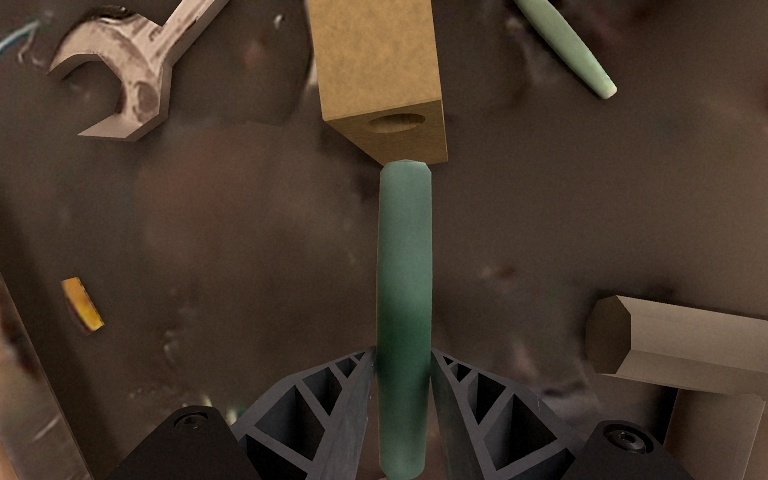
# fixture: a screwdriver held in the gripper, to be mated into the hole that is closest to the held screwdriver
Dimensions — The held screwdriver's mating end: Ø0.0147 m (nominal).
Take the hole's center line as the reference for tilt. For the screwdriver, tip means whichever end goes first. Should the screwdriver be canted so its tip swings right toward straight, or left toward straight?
Left
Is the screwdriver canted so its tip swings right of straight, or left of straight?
Right
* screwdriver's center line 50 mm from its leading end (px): (402, 333)
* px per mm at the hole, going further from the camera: 1.0
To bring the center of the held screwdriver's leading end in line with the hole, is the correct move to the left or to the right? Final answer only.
left
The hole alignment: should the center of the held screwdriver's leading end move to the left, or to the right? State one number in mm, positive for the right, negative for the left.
-2.0
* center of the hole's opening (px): (394, 123)
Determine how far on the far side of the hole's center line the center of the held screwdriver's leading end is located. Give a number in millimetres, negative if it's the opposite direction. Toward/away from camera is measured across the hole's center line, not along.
1.6
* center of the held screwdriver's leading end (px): (405, 159)
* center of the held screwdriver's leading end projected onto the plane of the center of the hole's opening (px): (401, 124)
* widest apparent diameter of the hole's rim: 63 px
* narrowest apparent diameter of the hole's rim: 18 px
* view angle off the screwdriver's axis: 86°
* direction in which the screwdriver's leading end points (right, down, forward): [0.01, -0.99, -0.14]
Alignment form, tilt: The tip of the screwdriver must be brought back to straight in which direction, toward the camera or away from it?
The tip must be brought back 6° away from the camera.
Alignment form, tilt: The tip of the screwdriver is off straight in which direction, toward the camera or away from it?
The tip is off straight by 6° toward the camera.
